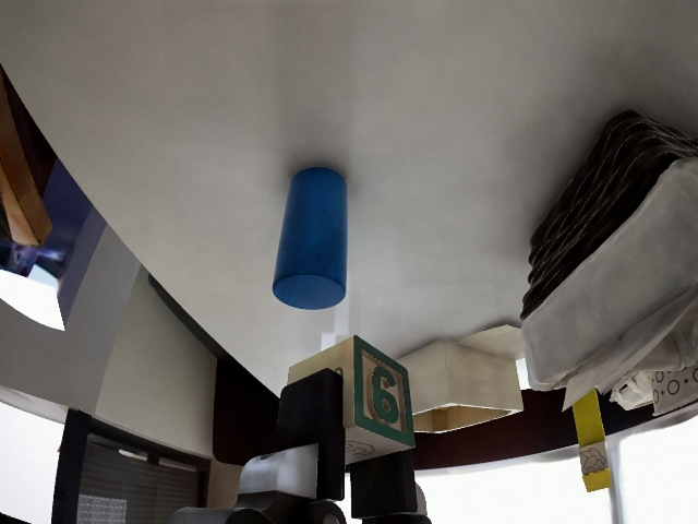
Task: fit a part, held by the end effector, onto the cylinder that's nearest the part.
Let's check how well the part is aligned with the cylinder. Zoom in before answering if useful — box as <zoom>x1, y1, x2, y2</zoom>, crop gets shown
<zoom>170, 204, 490, 524</zoom>
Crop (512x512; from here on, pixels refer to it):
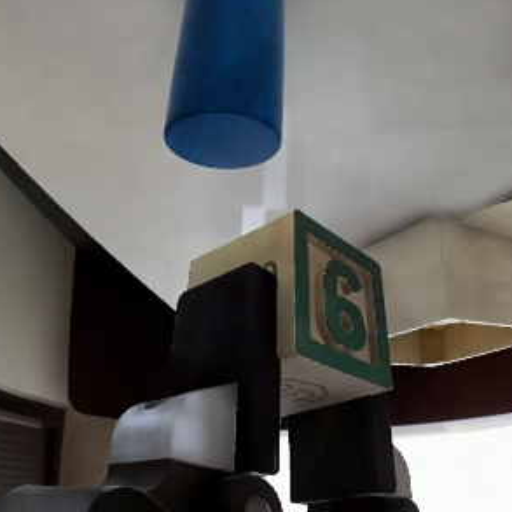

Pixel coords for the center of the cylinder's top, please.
(222,144)

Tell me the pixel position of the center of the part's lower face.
(286,262)

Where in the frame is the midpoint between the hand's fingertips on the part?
(285,314)

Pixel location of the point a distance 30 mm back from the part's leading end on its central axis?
(286,391)

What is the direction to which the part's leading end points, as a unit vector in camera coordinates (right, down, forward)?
[0.00, -0.67, 0.74]

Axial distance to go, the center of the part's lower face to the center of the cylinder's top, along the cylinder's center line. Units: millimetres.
29.5 mm

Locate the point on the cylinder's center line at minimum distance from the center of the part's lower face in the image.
(214,258)

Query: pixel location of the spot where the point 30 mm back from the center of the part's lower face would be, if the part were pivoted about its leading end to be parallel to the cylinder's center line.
(285,397)

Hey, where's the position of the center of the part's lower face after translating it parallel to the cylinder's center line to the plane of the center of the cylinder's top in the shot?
(286,148)

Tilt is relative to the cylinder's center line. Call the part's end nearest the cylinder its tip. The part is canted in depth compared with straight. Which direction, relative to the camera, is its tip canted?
Away from the camera

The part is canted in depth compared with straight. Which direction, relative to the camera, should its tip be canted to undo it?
Toward the camera

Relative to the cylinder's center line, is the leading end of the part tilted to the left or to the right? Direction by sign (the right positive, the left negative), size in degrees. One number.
1
